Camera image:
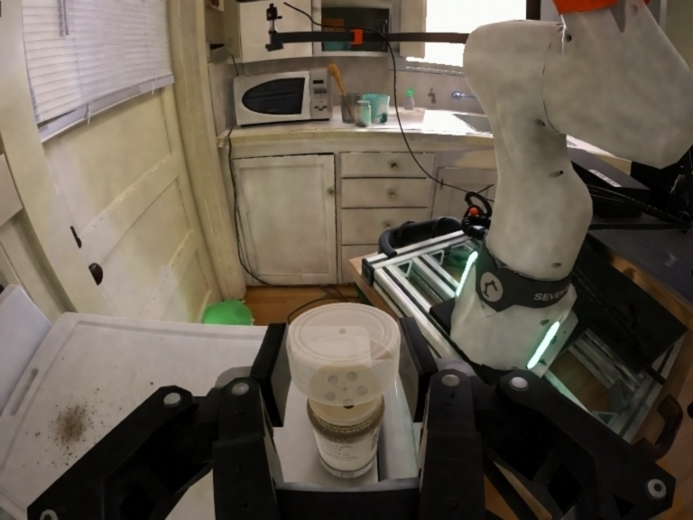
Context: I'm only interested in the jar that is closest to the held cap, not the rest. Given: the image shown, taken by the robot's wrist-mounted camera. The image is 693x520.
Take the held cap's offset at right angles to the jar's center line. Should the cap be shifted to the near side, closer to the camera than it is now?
No
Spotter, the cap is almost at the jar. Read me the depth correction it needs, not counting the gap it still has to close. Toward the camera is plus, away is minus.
-12.0 mm
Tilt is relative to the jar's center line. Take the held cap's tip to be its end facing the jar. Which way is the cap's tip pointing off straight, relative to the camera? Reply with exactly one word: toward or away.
toward
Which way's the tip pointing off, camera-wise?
Toward the camera.
